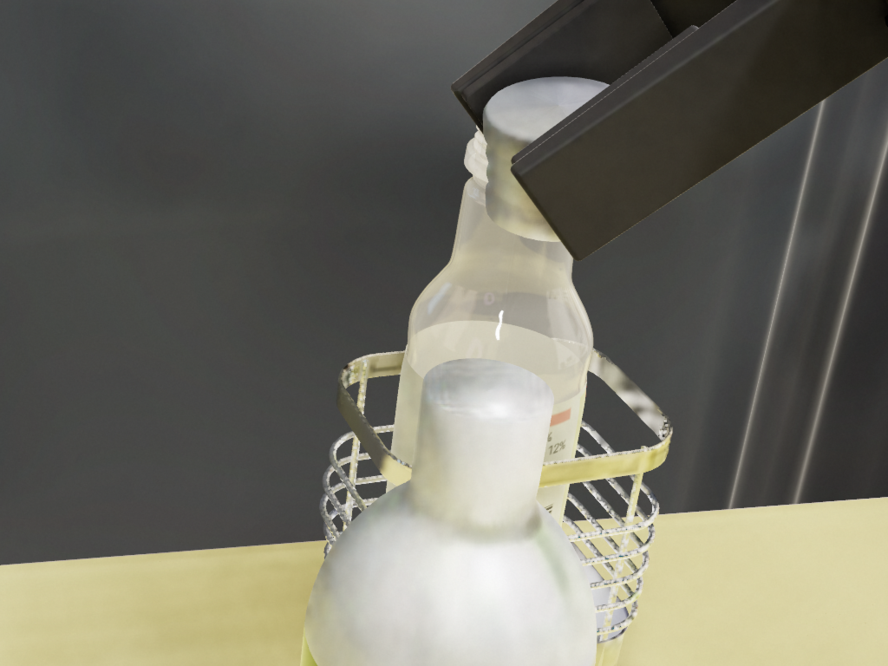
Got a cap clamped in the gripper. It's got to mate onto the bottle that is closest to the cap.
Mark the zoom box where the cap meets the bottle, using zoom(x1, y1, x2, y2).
zoom(210, 70, 730, 590)
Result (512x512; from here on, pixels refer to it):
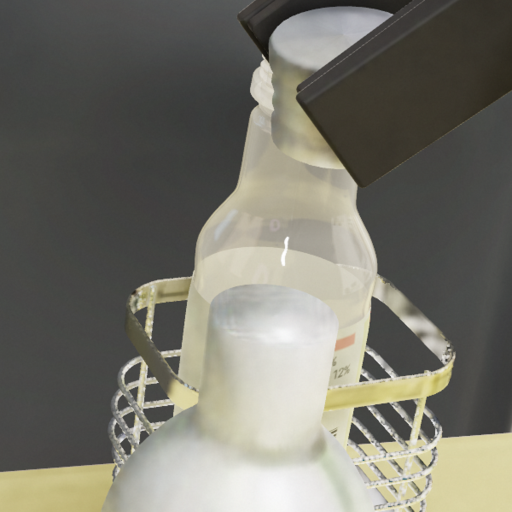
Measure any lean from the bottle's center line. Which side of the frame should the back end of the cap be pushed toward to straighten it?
Right
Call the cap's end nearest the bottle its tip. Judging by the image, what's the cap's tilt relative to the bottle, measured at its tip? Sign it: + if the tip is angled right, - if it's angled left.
9°
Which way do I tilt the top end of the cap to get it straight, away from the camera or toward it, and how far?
Away from the camera, 7 degrees
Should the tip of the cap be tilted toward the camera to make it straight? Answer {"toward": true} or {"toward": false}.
{"toward": true}
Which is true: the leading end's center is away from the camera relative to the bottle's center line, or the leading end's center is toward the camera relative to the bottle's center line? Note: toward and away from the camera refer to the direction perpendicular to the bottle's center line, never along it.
away
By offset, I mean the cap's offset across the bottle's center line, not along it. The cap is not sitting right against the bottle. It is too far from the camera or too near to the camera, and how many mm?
Too far from the camera, by 9 mm.
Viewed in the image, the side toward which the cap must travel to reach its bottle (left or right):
Left
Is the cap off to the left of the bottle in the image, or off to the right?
It's off to the right.
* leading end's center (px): (343, 137)
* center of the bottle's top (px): (274, 315)
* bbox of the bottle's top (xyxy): [209, 284, 339, 349]
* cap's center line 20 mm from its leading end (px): (343, 45)
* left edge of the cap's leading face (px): (271, 135)
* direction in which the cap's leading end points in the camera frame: [0.04, 0.84, 0.55]
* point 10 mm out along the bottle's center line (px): (280, 273)
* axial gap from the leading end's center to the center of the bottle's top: 38 mm
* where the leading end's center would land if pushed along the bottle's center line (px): (315, 300)
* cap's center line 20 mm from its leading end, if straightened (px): (359, 42)
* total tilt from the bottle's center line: 11 degrees
